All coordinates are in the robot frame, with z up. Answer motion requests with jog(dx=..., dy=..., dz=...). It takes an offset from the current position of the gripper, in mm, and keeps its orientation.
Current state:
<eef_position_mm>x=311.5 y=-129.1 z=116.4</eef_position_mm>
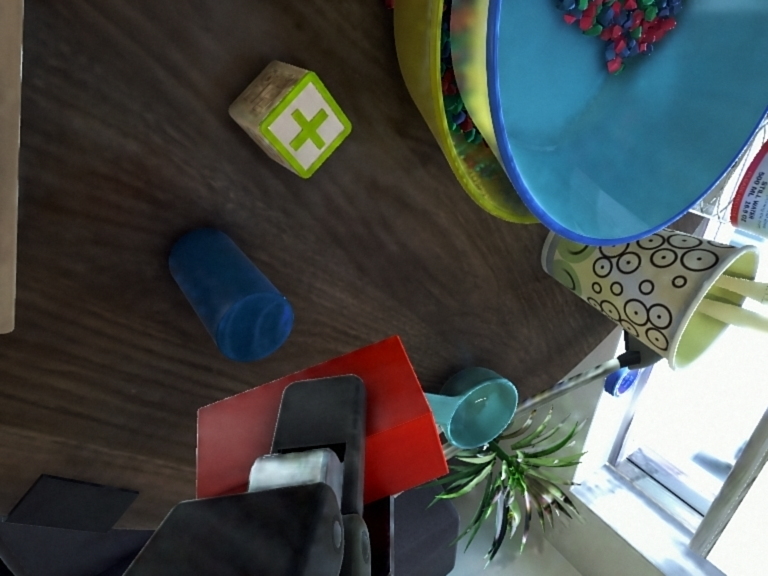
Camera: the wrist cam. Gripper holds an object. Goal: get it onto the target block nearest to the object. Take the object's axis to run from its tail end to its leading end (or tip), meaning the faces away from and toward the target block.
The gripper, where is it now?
x=311.5 y=-129.1 z=116.4
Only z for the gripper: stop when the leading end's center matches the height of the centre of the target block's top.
jog(dx=0.0, dy=0.0, dz=-43.7)
